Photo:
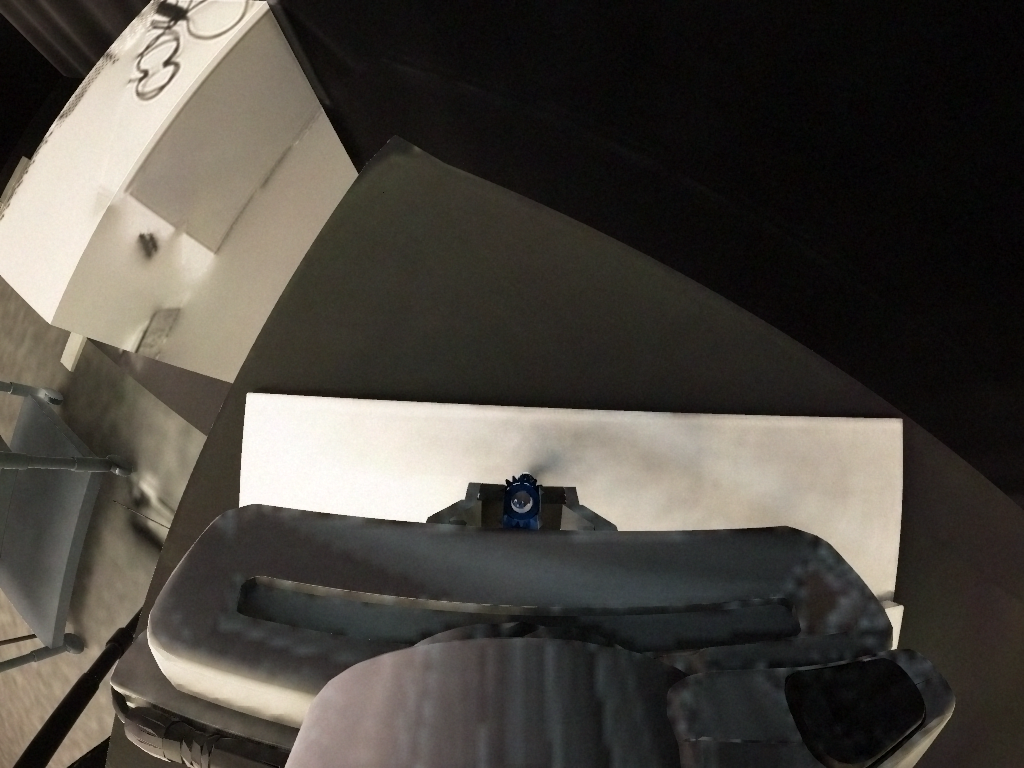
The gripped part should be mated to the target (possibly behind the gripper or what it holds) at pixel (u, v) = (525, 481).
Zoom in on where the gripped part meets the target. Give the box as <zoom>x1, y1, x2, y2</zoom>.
<zoom>480, 450, 580, 550</zoom>
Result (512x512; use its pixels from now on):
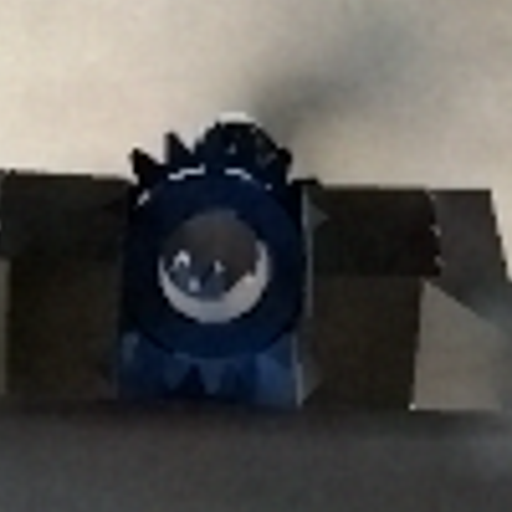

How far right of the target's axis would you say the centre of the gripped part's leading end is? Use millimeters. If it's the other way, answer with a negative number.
-2.1

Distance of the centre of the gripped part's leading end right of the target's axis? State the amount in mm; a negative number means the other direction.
-2.1

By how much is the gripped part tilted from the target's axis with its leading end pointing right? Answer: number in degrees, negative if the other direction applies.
-1

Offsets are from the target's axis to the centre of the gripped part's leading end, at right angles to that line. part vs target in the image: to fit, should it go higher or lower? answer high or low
high

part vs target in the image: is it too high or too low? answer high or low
low

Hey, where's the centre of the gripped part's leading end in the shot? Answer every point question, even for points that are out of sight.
(210, 252)

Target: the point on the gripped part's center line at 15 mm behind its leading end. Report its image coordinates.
(212, 263)

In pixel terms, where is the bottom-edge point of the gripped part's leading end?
(210, 379)

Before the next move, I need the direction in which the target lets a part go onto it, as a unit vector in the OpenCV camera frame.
[0.02, 0.15, 0.99]

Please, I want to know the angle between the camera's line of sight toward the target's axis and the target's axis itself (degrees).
3

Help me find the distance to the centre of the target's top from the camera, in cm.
21.8 cm

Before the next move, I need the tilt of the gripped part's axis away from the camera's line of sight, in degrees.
3

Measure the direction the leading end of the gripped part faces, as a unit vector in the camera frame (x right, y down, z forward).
[0.00, 0.17, 0.98]

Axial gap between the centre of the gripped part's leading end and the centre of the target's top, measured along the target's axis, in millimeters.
Can't tell exactly when looking along the axis: roughly 0 to 21 mm. A look from the side would settle it.

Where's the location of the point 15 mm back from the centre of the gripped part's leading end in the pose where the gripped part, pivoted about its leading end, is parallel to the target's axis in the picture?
(210, 267)

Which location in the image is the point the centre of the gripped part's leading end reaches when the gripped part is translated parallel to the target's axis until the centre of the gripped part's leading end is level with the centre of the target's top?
(209, 250)

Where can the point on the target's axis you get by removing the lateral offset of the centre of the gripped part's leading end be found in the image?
(235, 164)
